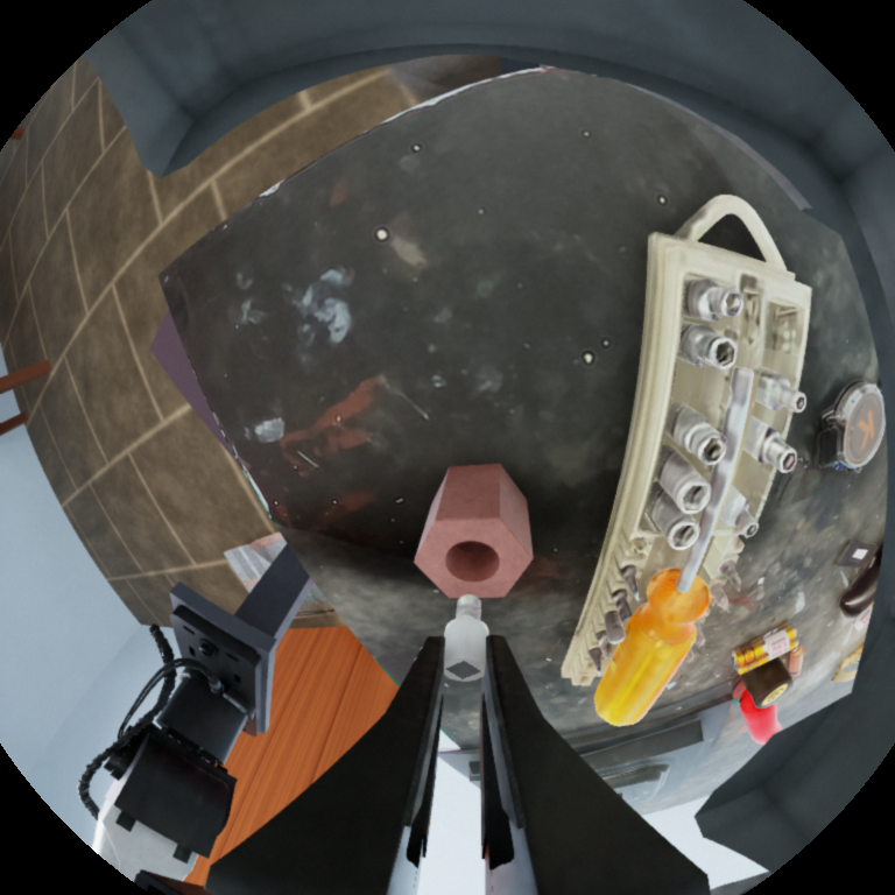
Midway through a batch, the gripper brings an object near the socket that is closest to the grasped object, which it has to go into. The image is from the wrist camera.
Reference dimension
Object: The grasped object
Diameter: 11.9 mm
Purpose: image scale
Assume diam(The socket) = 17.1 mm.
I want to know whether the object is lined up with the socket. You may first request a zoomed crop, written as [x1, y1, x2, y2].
[360, 470, 580, 690]
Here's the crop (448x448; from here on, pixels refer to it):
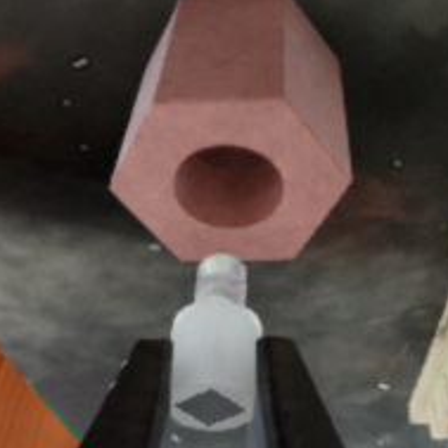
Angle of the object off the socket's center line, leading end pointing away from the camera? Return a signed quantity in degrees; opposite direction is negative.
1
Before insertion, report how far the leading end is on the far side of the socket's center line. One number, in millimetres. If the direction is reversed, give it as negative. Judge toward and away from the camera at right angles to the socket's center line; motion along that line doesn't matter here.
6.0
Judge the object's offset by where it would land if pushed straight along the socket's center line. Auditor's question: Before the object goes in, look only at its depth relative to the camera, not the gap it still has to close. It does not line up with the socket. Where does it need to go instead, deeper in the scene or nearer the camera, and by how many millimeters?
Nearer the camera, 6.0 mm
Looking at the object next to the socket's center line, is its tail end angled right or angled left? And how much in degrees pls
right, 1°
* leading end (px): (222, 269)
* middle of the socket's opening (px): (228, 188)
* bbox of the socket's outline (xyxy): [172, 144, 284, 228]
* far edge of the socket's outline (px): (223, 228)
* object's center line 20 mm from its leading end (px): (212, 377)
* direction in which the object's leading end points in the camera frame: [0.10, -0.38, 0.92]
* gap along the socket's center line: 11.6 mm
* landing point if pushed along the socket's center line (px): (228, 217)
